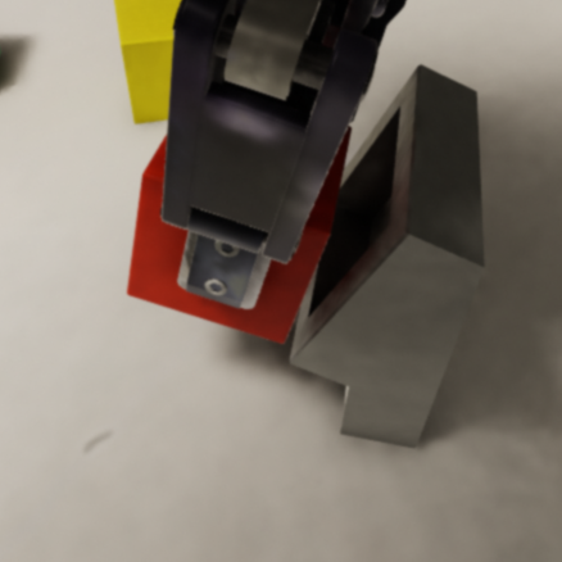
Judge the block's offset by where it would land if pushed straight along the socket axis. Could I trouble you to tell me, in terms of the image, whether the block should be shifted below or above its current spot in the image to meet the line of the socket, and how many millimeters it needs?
Above, 11 mm

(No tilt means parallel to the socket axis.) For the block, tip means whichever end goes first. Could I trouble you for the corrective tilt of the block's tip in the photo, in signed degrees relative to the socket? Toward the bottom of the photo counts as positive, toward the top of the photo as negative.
+6°

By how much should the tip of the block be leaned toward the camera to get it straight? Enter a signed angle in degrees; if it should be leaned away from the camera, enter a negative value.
-8°

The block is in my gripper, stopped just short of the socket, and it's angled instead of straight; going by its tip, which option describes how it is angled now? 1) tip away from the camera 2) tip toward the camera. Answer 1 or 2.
2

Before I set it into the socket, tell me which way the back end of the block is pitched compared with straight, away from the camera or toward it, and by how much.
Away from the camera by 8°
